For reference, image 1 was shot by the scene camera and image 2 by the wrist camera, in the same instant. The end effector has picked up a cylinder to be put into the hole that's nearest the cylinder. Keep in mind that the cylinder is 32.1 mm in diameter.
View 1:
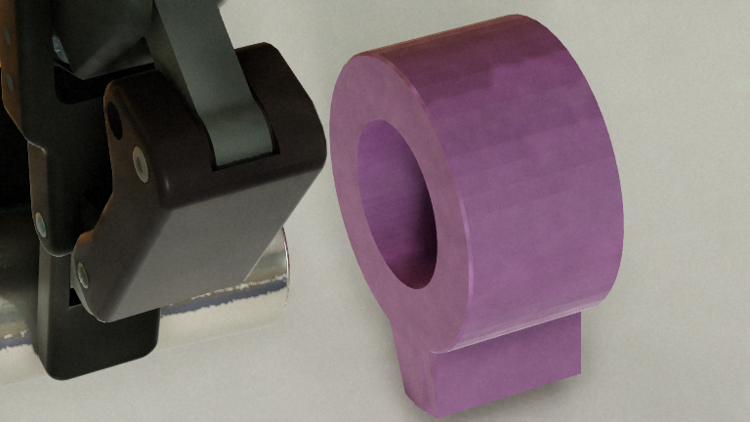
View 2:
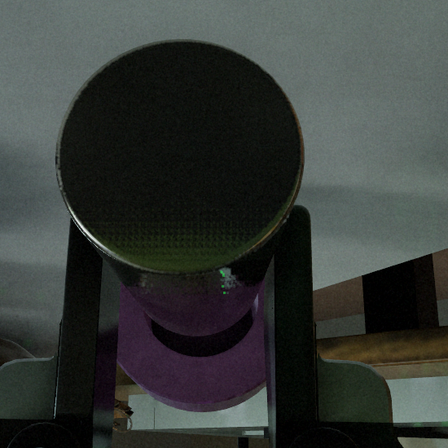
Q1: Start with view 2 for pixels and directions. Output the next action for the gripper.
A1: Tilt the cylinder's tail end 5.2 deg toward the top of the picture, pivoting on its leading end. Then slide it straight in.
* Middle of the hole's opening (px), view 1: (396, 204)
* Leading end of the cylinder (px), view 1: (253, 243)
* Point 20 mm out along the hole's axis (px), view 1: (303, 230)
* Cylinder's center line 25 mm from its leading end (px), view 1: (133, 268)
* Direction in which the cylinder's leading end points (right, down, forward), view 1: [0.88, -0.19, 0.44]
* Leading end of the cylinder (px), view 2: (196, 272)
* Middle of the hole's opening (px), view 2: (200, 299)
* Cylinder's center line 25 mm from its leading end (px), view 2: (193, 249)
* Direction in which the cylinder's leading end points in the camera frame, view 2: [0.03, 0.19, 0.98]
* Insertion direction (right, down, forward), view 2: [0.03, 0.28, 0.96]
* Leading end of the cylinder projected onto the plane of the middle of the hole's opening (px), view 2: (199, 301)
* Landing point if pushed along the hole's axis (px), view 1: (397, 203)
